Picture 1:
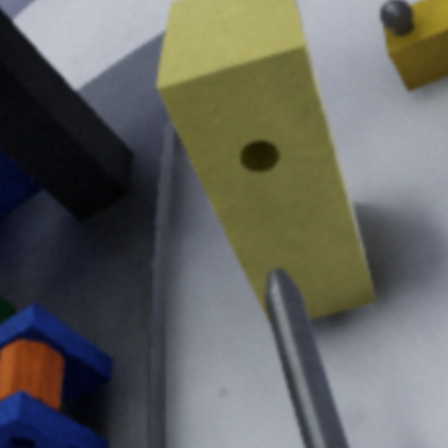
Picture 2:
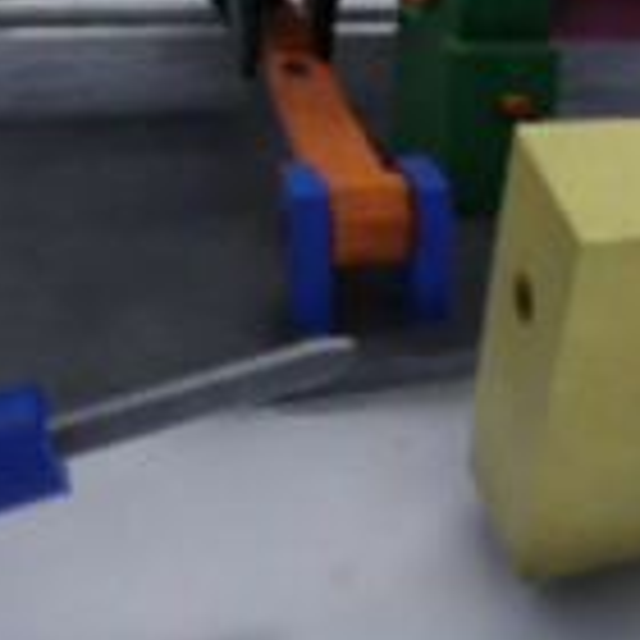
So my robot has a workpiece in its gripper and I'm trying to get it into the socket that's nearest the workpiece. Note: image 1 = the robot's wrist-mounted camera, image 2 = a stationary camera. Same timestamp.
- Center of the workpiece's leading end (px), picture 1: x=276, y=272
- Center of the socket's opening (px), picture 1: x=259, y=156
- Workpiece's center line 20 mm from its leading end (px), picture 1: x=306, y=379
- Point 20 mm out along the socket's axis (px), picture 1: x=266, y=232
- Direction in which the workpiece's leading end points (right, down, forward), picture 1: [-0.30, -0.78, 0.55]
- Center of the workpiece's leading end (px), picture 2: x=355, y=347
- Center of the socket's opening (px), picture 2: x=523, y=297
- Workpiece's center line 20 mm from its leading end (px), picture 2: x=215, y=389
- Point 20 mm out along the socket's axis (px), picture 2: x=382, y=313
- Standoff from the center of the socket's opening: 23.3 mm
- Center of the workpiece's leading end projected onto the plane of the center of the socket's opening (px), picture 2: x=516, y=328
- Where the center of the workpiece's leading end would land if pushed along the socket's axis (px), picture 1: x=266, y=181
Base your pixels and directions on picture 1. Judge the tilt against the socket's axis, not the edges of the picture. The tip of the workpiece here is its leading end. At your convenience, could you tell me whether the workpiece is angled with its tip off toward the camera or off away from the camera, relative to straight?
Toward
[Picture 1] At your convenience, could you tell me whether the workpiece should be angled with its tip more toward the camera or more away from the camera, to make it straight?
Away
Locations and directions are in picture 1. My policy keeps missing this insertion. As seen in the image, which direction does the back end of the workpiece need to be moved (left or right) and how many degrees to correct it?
Left, 7 degrees
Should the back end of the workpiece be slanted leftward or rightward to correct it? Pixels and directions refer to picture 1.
It should be slanted leftward.
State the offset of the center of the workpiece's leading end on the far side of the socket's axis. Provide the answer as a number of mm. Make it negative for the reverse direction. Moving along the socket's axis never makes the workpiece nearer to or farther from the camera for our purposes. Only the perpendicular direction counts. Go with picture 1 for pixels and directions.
+6.0
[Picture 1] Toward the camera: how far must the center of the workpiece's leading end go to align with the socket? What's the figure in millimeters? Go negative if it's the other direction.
+6.0
